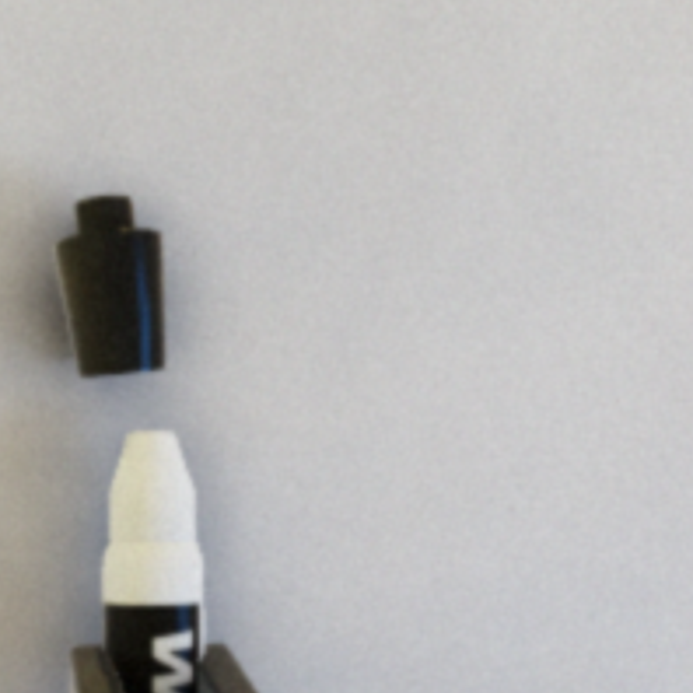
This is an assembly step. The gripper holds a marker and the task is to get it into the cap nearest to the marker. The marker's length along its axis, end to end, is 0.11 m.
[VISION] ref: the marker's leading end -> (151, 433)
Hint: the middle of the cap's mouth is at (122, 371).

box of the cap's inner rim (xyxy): [80, 367, 164, 375]
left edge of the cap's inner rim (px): (79, 375)
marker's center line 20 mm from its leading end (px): (152, 550)
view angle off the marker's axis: 84°
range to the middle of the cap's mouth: 16.4 cm

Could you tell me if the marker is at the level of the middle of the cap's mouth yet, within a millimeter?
no
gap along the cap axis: 11 mm
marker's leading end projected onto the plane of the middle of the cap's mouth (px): (144, 369)

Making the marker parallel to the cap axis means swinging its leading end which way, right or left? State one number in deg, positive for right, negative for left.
-5

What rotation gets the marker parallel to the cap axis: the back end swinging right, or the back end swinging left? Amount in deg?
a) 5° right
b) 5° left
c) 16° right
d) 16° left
a

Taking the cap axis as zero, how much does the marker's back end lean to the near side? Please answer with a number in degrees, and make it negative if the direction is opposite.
10
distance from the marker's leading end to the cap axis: 5 mm
